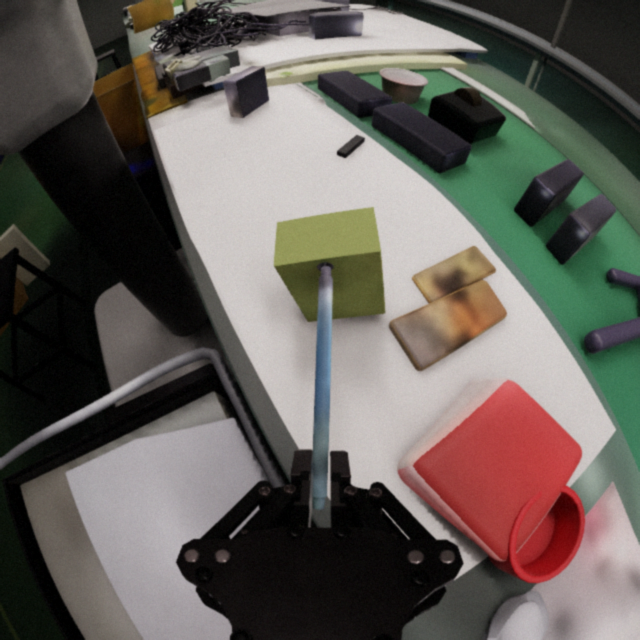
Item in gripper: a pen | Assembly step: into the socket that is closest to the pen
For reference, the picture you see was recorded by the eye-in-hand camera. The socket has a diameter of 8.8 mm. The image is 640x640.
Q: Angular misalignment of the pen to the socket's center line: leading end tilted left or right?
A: Right

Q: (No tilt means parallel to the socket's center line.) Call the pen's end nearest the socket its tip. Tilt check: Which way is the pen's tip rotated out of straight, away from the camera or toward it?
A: The tip is rotated 5° toward the camera.

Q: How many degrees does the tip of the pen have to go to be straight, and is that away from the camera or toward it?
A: 5°, away from the camera

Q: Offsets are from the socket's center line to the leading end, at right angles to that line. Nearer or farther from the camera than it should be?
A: nearer

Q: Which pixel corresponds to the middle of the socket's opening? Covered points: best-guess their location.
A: x=325, y=267

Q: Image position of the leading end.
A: x=326, y=268

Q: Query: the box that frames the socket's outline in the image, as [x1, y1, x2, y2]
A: [317, 262, 332, 271]

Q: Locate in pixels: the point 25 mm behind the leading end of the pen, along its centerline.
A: x=325, y=308

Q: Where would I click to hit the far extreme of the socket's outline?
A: x=325, y=271

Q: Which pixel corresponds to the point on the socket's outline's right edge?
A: x=332, y=266

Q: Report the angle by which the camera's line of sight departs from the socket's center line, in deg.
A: 55 degrees

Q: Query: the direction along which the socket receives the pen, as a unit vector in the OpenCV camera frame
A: [-0.02, -0.91, 0.42]

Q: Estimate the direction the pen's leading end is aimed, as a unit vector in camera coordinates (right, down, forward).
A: [0.03, -0.94, 0.33]

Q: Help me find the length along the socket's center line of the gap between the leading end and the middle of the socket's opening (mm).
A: 2.9 mm

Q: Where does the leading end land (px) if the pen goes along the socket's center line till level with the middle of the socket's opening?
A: x=326, y=264

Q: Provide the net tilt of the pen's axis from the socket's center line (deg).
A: 6 degrees
